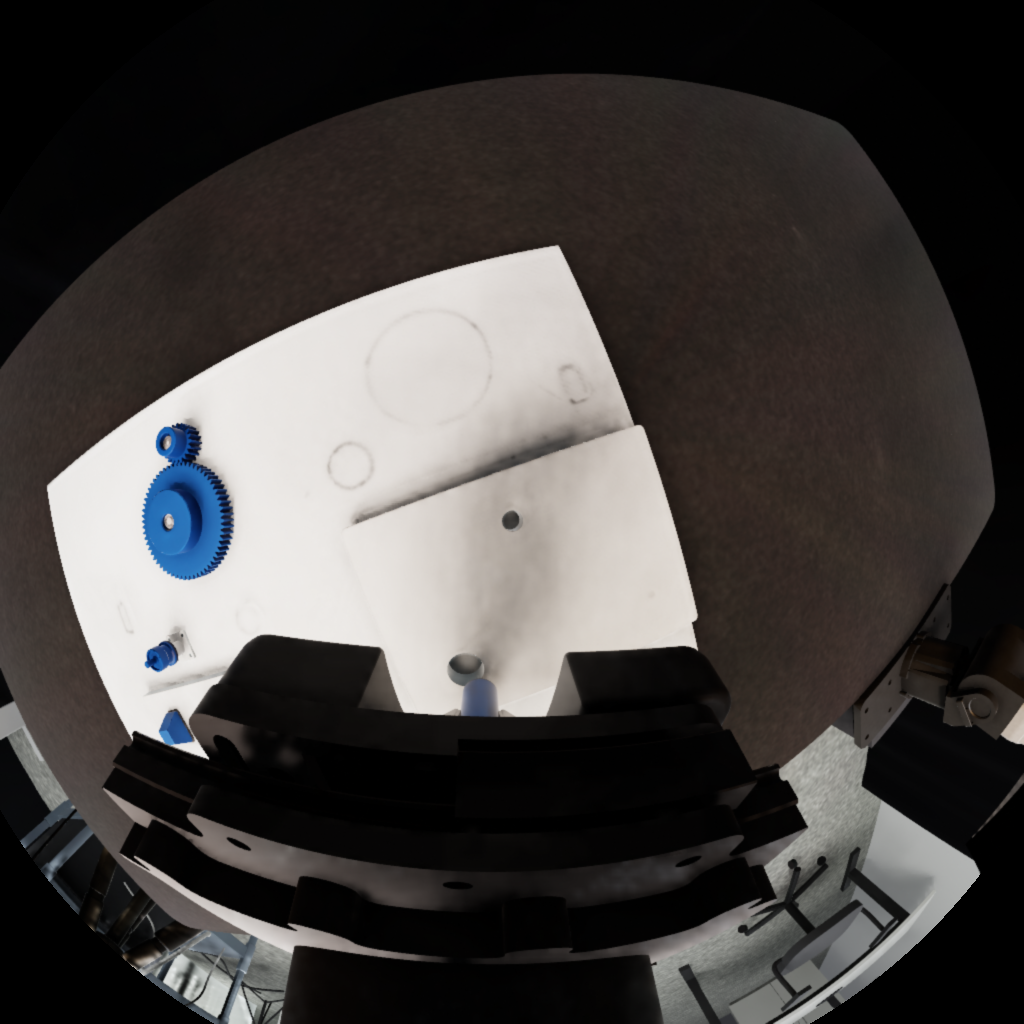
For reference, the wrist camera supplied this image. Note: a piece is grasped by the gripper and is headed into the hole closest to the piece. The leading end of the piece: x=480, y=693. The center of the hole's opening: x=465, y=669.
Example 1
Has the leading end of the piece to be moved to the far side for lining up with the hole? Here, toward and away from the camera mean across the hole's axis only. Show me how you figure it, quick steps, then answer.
Leading end at x=480, y=693, hole at x=465, y=669
Gap along the axis ≈ 9.4 mm
Pushed straight in, it lands at x=479, y=684
Its miss has a component of 15.6 px to the far side
Scale that way ≈ 1.88 px/mm
Offset = 15.6 / 1.88 = 8.3 mm
Final answer: no

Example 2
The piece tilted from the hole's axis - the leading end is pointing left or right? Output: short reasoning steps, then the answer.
Leading end at x=480, y=693
20 mm back along its center line: x=479, y=713
If it were straight, that would be at x=482, y=714
The difference has a component of 3.0 px left
At about 2.45 px/mm, that's 3.0 / 2.45 = 1.2 mm
Its rear end leans asin(1.2 / 20) = 3° that way, so its leading end points right
Final answer: right

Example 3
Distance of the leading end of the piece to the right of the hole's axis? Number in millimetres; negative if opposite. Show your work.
Leading end at x=480, y=693, hole at x=465, y=669
Gap along the axis ≈ 9.4 mm
Pushed straight in, it lands at x=479, y=684
Its miss has a component of 12.3 px right
Scale that way ≈ 2.12 px/mm
Offset = 12.3 / 2.12 = 5.8 mm
Final answer: 5.8

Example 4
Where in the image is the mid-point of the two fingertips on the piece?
x=477, y=717

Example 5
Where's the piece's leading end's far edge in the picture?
x=481, y=708

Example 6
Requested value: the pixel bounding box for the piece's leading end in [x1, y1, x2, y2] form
[462, 677, 497, 708]

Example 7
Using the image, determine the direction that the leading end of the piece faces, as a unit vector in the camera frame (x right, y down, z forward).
[-0.06, 0.00, 1.00]

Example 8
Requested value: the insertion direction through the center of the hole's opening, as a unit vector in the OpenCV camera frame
[-0.12, -0.03, 0.99]

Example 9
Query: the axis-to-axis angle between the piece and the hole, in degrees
4°
